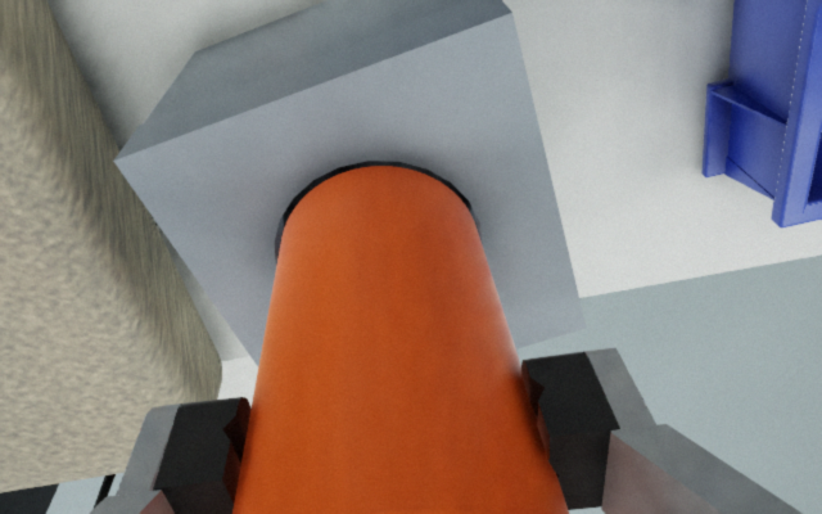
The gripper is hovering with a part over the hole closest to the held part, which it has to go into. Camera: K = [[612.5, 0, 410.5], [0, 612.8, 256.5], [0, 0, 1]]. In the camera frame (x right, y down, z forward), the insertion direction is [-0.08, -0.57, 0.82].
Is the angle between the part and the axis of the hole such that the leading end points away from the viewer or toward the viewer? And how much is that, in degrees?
Away, 1°
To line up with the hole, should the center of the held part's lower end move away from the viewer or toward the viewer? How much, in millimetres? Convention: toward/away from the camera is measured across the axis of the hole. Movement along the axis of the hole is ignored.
Away, 2.7 mm
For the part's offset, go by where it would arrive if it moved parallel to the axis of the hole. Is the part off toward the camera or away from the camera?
toward the camera
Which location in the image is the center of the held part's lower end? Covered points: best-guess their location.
[380, 254]
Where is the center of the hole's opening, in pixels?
[380, 255]
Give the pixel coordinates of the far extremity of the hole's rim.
[385, 333]
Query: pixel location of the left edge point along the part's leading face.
[281, 260]
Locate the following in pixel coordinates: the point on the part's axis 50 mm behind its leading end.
[391, 408]
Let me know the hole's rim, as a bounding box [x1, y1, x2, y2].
[275, 161, 483, 332]
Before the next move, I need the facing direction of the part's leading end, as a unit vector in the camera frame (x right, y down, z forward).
[-0.08, -0.56, 0.83]
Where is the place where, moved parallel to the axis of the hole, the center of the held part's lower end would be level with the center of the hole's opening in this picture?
[380, 246]
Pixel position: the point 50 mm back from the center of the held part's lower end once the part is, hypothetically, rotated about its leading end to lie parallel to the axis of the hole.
[390, 412]
